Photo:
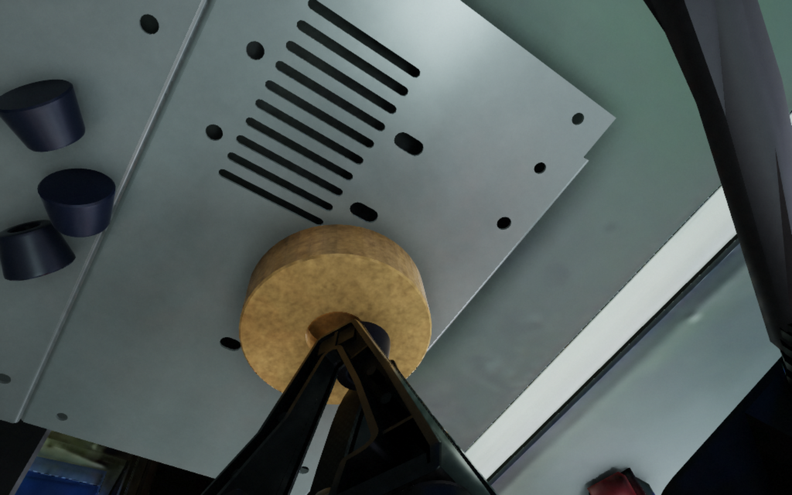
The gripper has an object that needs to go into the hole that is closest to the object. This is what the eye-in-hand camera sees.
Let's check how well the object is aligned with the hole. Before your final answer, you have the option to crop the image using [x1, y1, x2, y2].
[260, 200, 470, 410]
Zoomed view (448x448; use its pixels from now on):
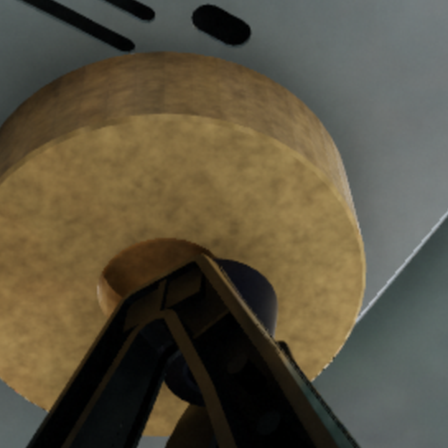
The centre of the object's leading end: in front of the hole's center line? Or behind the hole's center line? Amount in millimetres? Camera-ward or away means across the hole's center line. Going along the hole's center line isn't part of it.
2.7 mm in front
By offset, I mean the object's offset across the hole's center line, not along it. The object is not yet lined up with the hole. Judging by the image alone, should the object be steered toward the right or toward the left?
Toward the left
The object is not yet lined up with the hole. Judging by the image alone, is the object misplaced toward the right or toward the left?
Toward the right
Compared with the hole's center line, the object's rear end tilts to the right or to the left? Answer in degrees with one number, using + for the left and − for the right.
+1.0
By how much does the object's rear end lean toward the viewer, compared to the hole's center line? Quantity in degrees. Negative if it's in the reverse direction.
-0.9
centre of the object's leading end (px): [213, 307]
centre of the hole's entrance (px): [164, 291]
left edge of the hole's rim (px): [97, 294]
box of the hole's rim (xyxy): [97, 238, 230, 342]
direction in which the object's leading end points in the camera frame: [-0.08, -0.52, 0.85]
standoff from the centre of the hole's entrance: 7.1 mm
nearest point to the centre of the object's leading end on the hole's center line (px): [164, 324]
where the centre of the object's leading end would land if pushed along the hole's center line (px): [211, 275]
